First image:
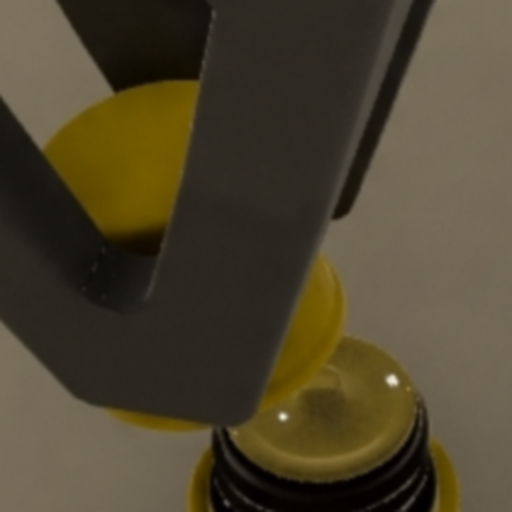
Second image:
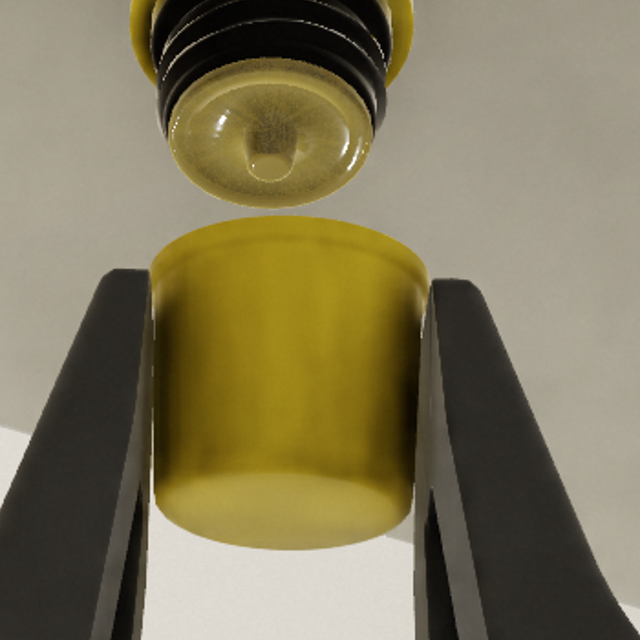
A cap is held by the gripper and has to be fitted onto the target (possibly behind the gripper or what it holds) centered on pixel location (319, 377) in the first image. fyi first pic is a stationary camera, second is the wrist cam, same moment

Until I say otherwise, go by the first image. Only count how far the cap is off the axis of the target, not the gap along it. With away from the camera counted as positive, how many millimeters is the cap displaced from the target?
1 mm
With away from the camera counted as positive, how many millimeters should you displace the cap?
-1 mm
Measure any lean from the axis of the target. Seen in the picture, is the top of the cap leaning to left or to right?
left
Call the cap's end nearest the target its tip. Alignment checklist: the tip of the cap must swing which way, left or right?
left
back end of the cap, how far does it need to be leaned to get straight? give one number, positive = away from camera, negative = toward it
-6°
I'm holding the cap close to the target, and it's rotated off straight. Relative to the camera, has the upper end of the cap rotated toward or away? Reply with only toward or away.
away
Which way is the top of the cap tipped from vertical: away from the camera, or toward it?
away
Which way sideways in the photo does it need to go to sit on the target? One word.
right
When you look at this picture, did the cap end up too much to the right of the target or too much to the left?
left
